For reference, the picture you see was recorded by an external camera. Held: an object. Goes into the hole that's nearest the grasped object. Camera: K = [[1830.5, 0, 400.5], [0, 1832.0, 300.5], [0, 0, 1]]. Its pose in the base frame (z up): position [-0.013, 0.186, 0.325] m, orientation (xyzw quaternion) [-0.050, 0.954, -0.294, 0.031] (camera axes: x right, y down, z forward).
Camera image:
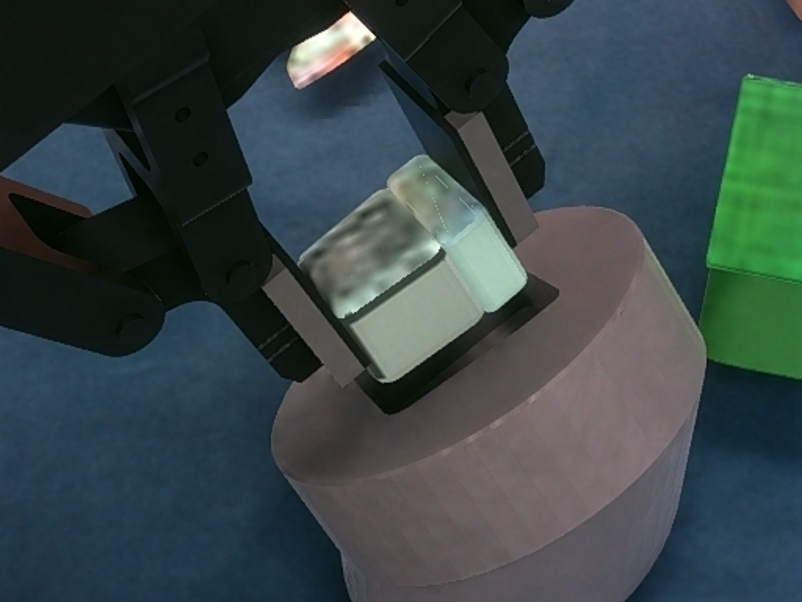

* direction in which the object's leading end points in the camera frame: [0.45, 0.62, 0.64]

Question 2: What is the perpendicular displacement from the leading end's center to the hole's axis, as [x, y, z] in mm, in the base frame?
[0.2, 0.2, 0.0]

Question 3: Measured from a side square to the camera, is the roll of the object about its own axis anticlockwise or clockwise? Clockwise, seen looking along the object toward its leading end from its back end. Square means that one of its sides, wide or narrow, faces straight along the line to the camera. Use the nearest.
anticlockwise
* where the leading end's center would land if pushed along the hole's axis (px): [451, 335]

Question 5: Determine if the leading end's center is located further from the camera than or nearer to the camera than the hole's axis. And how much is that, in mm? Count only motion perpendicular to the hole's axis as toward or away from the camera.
0.0 mm

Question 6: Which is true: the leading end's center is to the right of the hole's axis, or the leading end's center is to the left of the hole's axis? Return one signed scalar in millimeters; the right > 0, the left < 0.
0.2
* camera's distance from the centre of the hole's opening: 33.4 cm
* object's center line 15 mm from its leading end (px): [395, 254]
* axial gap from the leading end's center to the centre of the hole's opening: 6.8 mm

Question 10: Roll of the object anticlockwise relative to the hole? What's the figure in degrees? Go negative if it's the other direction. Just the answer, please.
-3

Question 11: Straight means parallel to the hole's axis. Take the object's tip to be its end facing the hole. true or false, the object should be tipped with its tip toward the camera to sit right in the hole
true

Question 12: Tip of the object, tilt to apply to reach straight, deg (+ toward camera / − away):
18°
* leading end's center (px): [432, 306]

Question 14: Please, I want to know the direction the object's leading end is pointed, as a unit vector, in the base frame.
[-0.44, 0.10, -0.89]
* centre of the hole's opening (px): [450, 336]
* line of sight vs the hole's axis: 66°

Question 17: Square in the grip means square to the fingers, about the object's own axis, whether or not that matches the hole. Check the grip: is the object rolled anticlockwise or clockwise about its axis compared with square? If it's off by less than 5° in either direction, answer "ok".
ok

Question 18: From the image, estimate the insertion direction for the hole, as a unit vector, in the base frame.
[-0.54, 0.37, -0.76]
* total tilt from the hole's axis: 18°
